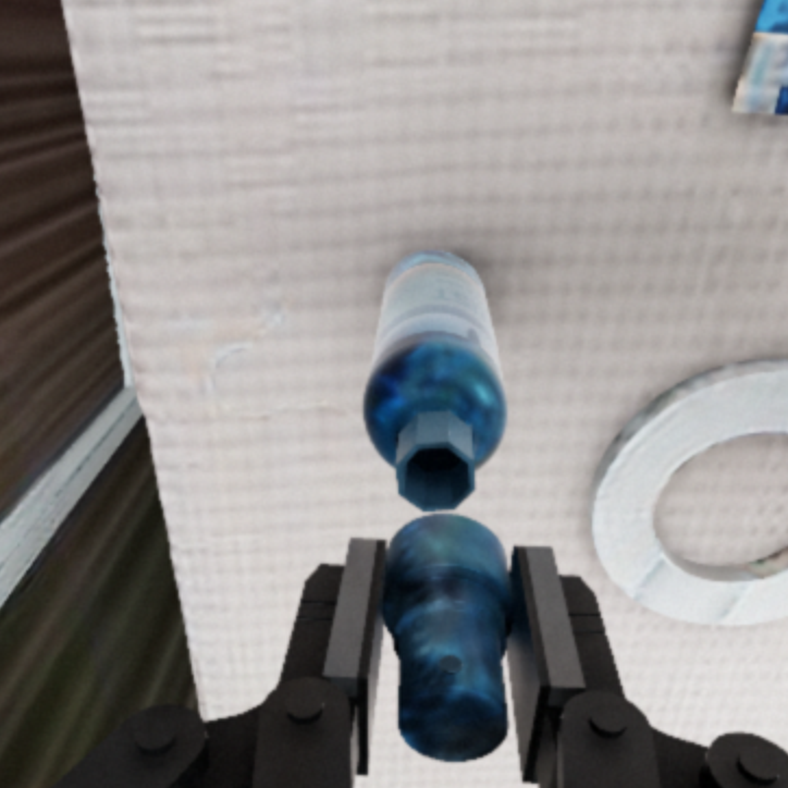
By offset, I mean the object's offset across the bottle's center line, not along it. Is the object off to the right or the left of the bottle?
It's off to the right.
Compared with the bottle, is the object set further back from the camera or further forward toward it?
Further back
